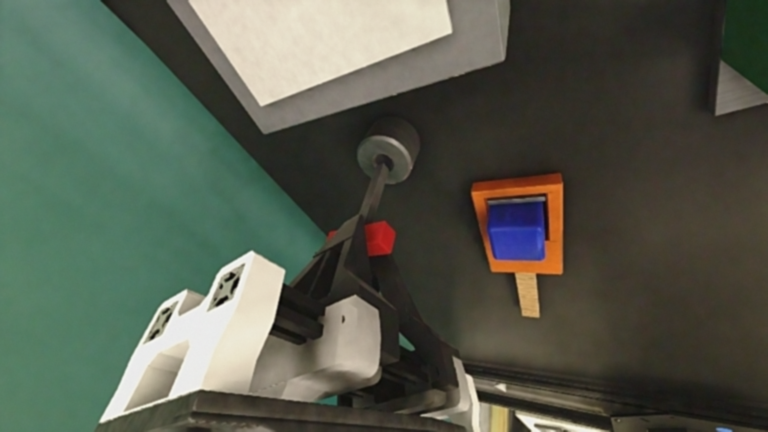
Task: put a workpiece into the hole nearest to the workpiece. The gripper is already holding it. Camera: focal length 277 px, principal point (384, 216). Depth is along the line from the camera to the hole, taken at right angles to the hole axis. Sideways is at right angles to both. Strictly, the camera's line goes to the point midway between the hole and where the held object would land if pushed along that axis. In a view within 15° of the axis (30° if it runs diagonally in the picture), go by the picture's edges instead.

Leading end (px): (382, 167)
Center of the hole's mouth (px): (382, 162)
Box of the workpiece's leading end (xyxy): [375, 162, 389, 172]
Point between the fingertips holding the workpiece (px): (363, 229)
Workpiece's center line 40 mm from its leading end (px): (369, 209)
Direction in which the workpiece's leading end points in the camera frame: [0.22, -0.79, 0.57]
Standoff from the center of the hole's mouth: 4.6 mm
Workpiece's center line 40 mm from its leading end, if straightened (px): (363, 204)
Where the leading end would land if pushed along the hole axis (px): (384, 164)
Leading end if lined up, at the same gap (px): (380, 166)

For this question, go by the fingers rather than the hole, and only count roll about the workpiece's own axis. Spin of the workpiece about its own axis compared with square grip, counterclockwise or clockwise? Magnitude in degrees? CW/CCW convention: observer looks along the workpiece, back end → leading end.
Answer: Hard to tell from this view: probably between 10.0° clockwise and 19.0° counterclockwise. A closer look or another angle would help.

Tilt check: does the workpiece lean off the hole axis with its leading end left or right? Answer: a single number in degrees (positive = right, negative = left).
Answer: -6.9

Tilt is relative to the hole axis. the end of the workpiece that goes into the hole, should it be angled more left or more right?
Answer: right

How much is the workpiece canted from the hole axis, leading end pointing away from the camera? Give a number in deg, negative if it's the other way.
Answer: -3.3
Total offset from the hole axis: 1.6 mm
